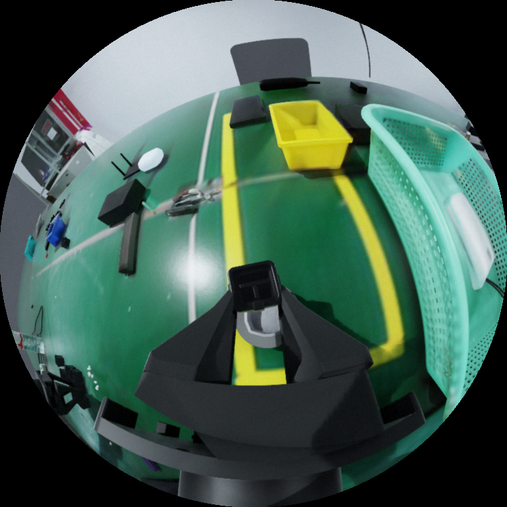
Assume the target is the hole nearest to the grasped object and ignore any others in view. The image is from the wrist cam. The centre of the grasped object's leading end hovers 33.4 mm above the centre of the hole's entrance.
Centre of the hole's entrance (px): (266, 315)
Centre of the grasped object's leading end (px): (256, 292)
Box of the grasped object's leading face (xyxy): [234, 271, 278, 313]
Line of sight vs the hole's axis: 7°
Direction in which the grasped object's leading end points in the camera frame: [0.06, 0.40, 0.91]
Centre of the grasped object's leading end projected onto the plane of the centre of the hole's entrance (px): (263, 297)
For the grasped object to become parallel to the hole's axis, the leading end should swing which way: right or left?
Right
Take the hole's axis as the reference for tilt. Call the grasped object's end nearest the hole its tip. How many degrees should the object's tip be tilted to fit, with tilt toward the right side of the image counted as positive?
8°
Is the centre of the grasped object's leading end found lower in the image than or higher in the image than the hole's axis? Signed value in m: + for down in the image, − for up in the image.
-0.0164
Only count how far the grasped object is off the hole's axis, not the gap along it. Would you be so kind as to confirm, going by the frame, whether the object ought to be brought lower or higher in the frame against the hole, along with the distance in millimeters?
Lower, 16.4 mm
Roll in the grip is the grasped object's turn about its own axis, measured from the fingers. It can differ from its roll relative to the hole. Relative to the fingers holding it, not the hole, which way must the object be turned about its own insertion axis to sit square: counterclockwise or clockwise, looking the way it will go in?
Clockwise
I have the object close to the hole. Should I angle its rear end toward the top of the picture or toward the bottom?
Bottom
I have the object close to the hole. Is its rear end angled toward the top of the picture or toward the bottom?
Top
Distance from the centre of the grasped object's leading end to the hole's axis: 0.0167 m
